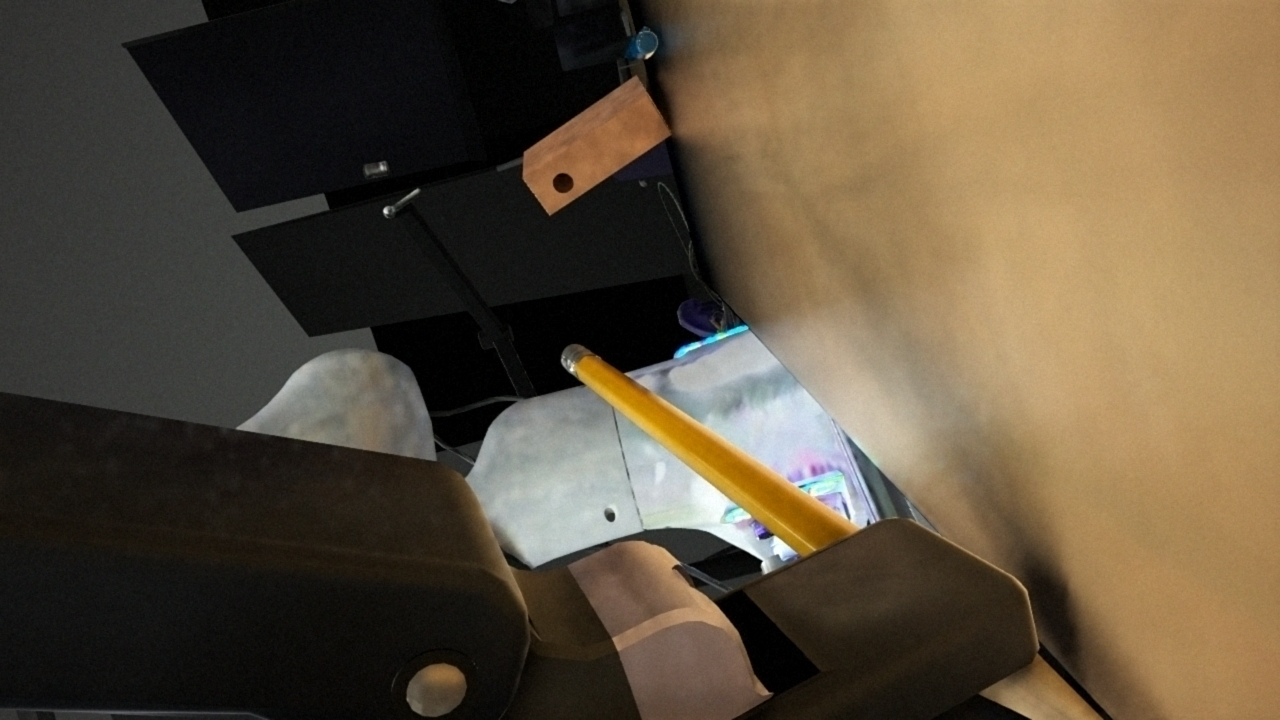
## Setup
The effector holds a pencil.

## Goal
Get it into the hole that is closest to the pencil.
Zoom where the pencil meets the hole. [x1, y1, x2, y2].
[440, 130, 790, 480]
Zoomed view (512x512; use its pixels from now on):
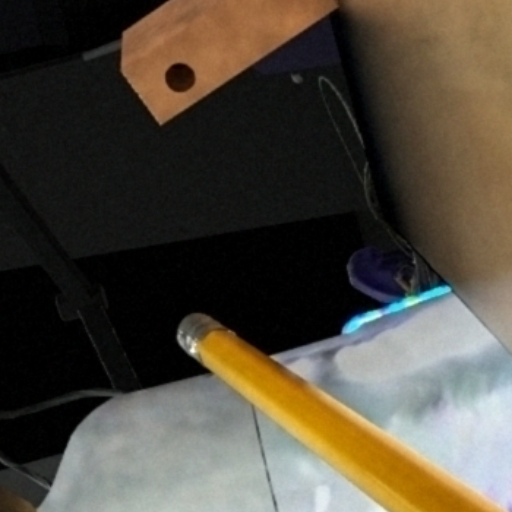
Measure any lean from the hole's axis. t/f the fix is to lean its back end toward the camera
false
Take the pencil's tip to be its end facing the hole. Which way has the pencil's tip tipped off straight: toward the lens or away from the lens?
Away from the lens, by 15°.
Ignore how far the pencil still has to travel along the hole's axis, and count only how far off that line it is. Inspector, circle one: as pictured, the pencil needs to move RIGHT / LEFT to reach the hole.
Right
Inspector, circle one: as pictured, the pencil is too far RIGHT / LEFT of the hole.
Left
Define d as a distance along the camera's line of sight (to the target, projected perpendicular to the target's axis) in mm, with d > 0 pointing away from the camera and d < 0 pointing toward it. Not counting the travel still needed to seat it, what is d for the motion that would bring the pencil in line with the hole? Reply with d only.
4.2
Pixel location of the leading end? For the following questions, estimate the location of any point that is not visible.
(197, 333)
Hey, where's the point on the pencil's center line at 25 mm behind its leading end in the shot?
(236, 361)
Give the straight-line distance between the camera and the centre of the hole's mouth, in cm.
40.3 cm
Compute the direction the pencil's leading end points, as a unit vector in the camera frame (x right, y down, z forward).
[-0.33, -0.19, 0.93]
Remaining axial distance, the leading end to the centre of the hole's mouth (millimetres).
180.3 mm
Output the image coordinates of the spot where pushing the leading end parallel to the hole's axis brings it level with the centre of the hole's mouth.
(174, 65)
